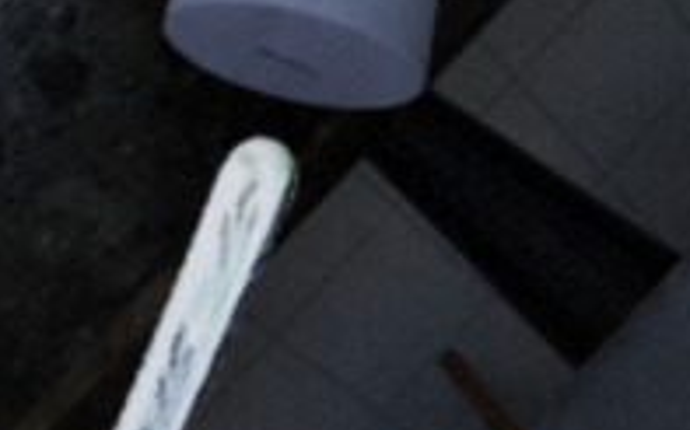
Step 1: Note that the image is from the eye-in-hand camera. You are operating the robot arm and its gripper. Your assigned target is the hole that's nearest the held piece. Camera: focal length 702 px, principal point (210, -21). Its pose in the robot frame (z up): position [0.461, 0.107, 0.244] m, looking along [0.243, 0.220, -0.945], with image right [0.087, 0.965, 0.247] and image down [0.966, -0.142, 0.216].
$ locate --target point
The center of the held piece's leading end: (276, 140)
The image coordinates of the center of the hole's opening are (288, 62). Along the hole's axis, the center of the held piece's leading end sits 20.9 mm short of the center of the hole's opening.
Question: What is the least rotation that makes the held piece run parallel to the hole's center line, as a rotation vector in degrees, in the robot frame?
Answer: [-7, -2, 8]

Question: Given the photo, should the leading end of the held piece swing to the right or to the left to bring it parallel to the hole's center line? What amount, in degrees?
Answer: Left, 11°

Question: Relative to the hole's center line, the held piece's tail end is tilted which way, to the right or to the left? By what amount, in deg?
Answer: Left, 11°

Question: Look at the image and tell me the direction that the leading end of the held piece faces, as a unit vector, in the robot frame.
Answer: [-0.66, 0.62, -0.42]

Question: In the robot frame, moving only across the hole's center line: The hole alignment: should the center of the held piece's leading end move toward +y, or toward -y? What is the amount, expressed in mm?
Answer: -y, 1.4 mm

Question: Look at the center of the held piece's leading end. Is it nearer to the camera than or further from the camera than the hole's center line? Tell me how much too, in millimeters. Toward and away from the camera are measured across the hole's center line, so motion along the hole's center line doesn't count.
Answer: Unclear from this view: probably between 1.0 mm nearer and 11.0 mm further. A closer look or another angle would help.

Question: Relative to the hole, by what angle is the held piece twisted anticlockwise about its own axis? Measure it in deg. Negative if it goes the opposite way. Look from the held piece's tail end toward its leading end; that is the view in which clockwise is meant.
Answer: 16

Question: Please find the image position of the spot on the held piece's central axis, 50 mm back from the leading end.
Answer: (188, 341)

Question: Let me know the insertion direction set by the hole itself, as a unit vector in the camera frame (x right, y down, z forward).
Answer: [0.26, -0.88, 0.41]

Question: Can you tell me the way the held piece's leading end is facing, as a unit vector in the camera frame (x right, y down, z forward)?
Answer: [0.43, -0.82, 0.38]

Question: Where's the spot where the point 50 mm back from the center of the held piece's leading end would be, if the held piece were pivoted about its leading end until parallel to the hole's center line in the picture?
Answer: (226, 358)

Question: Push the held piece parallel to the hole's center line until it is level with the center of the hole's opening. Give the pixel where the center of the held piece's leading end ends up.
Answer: (294, 64)
